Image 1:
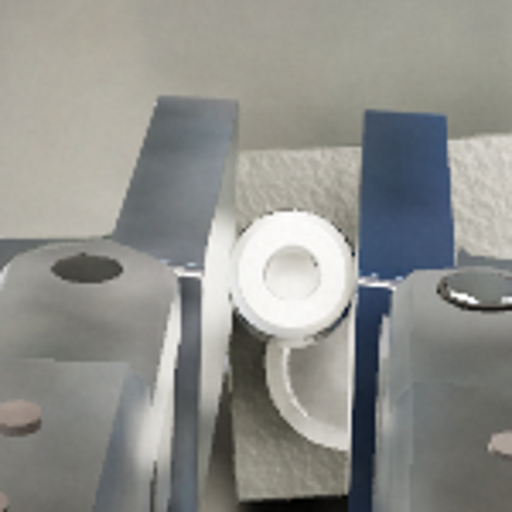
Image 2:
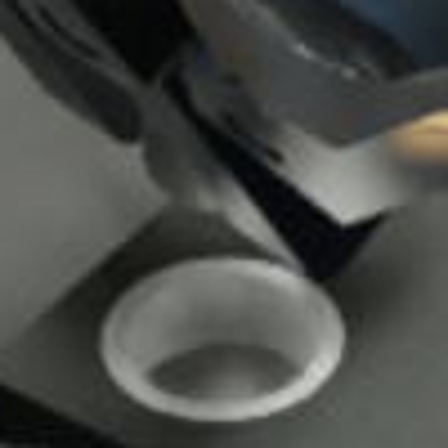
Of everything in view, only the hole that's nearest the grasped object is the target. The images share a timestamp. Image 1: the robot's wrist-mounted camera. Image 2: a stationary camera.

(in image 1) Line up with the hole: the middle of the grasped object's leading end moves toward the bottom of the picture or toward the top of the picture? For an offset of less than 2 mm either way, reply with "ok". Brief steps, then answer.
Leading end at (291, 284), hole at (351, 363)
Gap along the axis ≈ 8.5 mm
Pushed straight in, it lands at (298, 291)
Its miss has a component of 71.7 px toward the top of the picture
Scale that way ≈ 11.05 px/mm
Offset = 71.7 / 11.05 = 6.5 mm
Final answer: Down
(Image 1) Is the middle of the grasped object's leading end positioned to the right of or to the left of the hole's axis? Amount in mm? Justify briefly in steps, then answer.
Leading end at (291, 284), hole at (351, 363)
Gap along the axis ≈ 8.5 mm
Pushed straight in, it lands at (298, 291)
Its miss has a component of 52.5 px left
Scale that way ≈ 11.0 px/mm
Offset = 52.5 / 11.0 = 4.8 mm
Final answer: Left, 4.8 mm
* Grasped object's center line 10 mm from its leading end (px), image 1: (291, 274)
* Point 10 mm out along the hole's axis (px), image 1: (345, 358)
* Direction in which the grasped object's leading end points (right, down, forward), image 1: [-0.04, 0.17, 0.99]
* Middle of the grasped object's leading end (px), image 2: (228, 157)
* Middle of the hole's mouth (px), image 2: (222, 338)
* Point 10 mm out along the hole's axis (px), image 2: (216, 222)
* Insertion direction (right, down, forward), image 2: [-0.04, 0.71, 0.70]
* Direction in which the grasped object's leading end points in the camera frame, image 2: [-0.10, 0.68, 0.73]
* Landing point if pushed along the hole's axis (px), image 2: (233, 255)
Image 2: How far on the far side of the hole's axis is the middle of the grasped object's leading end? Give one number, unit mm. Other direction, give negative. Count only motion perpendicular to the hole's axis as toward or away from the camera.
8.0
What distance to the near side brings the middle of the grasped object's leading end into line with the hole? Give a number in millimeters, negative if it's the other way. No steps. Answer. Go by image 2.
8.0
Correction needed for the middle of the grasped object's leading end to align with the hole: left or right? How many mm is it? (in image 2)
Left, 1.0 mm
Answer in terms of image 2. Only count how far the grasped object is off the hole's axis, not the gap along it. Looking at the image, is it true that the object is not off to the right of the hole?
No
